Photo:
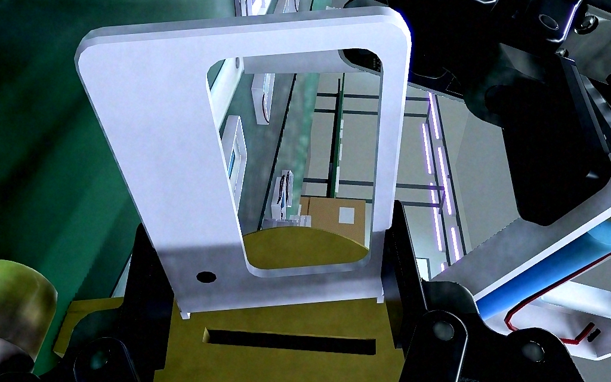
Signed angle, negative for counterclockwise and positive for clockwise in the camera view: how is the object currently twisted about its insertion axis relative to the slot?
-9°

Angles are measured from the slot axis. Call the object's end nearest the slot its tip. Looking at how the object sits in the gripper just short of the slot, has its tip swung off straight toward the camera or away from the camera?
Its tip has swung 9° toward the camera.

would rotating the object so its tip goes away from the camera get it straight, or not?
yes
